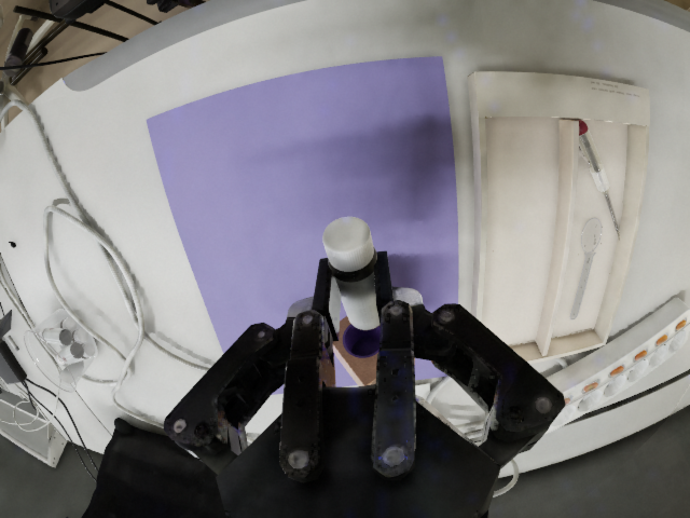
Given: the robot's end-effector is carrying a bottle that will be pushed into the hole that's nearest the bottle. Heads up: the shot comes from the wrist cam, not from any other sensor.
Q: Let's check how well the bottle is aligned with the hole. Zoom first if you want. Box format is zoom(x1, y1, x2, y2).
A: zoom(270, 190, 480, 400)
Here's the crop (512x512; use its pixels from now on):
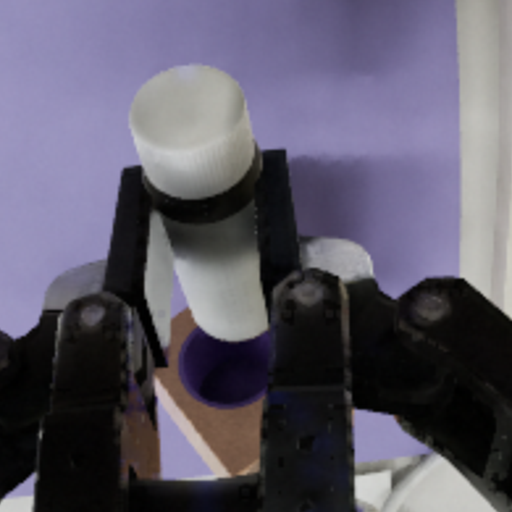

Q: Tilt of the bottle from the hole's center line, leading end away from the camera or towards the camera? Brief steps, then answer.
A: Leading end at x=237, y=302
50 mm back along its center line: x=209, y=194
If it were straight, that would be at x=209, y=183
The difference has a component of 9.7 px towards the camera
At about 3.81 px/mm, that's 9.7 / 3.81 = 2.5 mm
Its rear end leans asin(2.5 / 50) = 3° that way, so its leading end points away from the camera
So: away

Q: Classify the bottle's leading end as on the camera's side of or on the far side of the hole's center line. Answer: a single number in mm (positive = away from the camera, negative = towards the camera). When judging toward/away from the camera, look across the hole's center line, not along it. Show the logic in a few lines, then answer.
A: Leading end at x=237, y=302, hole at x=229, y=360
Gap along the axis ≈ 30.6 mm
Pushed straight in, it lands at x=249, y=353
Its miss has a component of 1.6 px away from the camera
Scale that way ≈ 3.07 px/mm
Offset = 1.6 / 3.07 = 0.5 mm
So: 0.5

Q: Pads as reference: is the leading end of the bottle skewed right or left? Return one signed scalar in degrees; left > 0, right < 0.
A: 0

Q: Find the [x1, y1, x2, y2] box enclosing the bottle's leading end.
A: [193, 263, 282, 343]

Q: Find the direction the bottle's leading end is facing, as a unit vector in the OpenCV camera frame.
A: [0.17, 0.59, 0.79]

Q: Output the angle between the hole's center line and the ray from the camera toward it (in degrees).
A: 26°

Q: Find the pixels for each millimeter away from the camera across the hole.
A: 3.1
